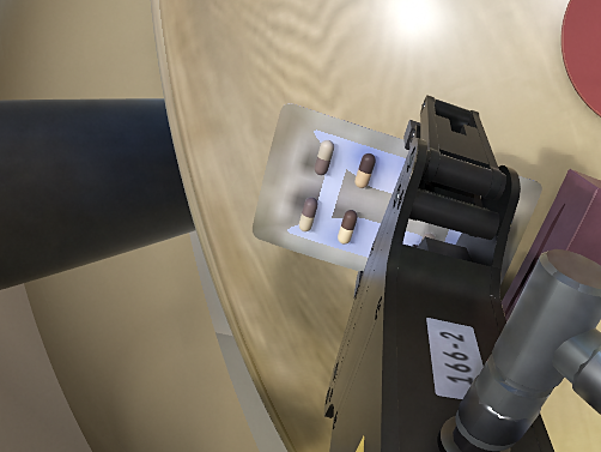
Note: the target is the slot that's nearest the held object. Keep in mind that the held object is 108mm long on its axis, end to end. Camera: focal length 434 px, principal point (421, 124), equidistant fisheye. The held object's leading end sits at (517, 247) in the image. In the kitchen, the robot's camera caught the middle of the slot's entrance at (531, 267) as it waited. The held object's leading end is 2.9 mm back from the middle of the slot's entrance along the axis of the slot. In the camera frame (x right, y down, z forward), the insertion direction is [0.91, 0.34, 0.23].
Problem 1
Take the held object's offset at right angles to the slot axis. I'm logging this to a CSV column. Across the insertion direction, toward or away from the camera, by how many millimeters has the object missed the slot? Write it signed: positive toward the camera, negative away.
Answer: -9.6
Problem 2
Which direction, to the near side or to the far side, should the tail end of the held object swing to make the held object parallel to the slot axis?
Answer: near side
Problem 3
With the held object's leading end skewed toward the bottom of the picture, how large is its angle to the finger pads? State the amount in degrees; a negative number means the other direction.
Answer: 0
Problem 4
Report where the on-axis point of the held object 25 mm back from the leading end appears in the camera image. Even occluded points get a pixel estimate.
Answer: (463, 232)
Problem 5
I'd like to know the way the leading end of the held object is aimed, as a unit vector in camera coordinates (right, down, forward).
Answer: [0.94, 0.31, 0.12]
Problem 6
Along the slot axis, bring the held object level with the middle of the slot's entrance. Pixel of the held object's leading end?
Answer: (523, 248)
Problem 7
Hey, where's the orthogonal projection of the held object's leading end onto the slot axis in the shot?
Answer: (525, 266)
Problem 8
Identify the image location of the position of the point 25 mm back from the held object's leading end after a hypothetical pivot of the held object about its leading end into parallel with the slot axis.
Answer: (466, 232)
